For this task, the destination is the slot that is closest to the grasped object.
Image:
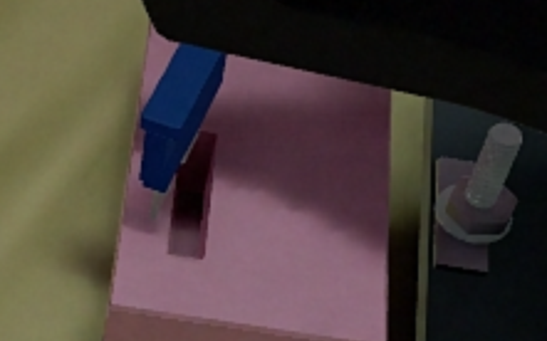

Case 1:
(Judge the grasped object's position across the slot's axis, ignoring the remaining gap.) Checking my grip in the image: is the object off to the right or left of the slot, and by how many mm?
Left, 2 mm
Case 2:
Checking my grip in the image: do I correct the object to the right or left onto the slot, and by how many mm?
Right, 2 mm
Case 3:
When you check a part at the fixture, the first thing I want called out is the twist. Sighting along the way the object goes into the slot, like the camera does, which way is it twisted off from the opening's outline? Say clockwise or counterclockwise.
clockwise
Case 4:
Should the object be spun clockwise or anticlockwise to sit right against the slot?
anticlockwise
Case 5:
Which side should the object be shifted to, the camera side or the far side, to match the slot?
The camera side, 2 mm.
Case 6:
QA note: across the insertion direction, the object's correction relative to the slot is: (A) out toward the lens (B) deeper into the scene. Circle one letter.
A
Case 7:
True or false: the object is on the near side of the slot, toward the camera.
False
